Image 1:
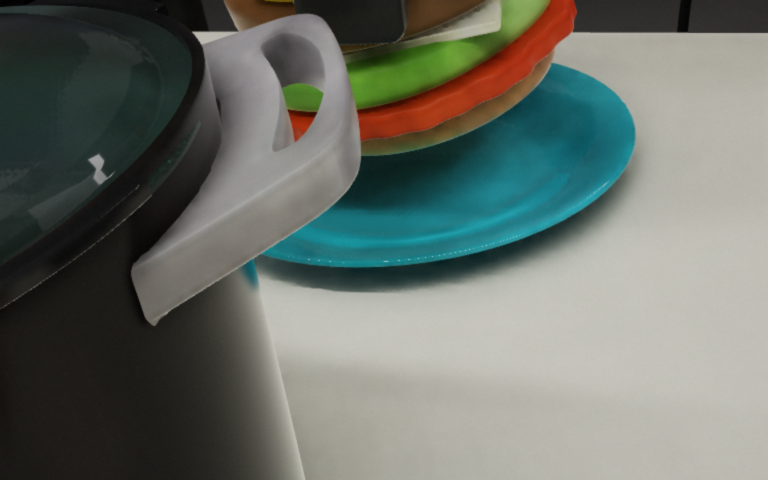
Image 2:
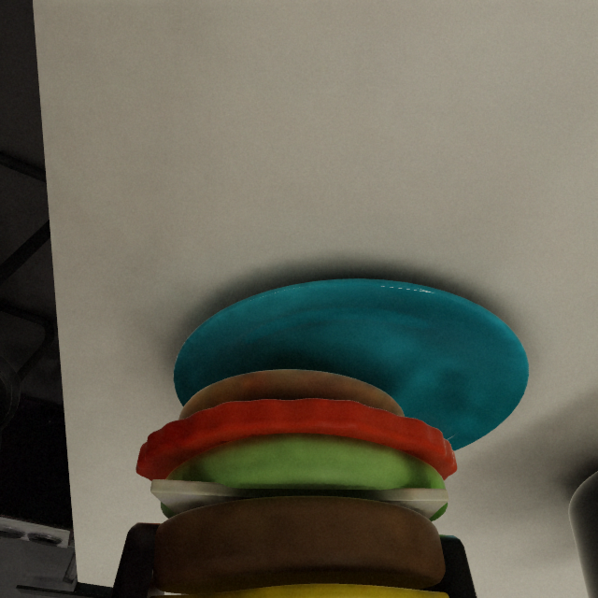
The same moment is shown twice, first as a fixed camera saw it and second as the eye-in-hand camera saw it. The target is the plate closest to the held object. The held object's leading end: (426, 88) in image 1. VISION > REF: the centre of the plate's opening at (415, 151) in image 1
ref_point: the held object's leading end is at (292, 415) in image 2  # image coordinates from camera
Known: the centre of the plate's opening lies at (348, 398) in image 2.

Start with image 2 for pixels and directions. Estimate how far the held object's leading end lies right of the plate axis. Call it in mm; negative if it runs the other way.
-16.1

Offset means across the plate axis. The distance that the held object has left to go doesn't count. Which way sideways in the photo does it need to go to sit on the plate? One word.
right
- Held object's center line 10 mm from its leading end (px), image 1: (414, 51)
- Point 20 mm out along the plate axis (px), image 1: (399, 70)
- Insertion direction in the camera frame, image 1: [0.18, 0.86, 0.48]

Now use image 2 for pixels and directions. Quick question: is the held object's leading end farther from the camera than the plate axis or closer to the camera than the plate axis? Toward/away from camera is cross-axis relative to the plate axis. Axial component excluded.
Closer

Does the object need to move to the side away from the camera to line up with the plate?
Yes
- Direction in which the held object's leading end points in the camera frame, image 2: [-0.01, -0.80, 0.59]

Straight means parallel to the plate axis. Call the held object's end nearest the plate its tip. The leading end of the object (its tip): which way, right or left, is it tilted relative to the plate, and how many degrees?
Left, 5°

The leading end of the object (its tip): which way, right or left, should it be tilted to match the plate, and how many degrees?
Right, 5°
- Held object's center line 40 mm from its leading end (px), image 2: (291, 585)
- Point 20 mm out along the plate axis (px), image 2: (348, 465)
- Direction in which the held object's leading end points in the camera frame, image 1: [0.30, 0.80, 0.53]
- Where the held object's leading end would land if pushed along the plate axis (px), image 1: (432, 119)

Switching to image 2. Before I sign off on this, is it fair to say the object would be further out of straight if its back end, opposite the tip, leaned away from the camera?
Yes

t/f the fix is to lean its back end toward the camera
true
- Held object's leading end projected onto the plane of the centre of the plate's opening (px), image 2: (294, 390)

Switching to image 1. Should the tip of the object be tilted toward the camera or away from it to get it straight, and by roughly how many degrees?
Toward the camera, 4°

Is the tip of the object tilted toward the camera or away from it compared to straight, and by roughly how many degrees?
Away from the camera, 4°

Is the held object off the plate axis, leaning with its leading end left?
No

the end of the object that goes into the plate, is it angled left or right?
right
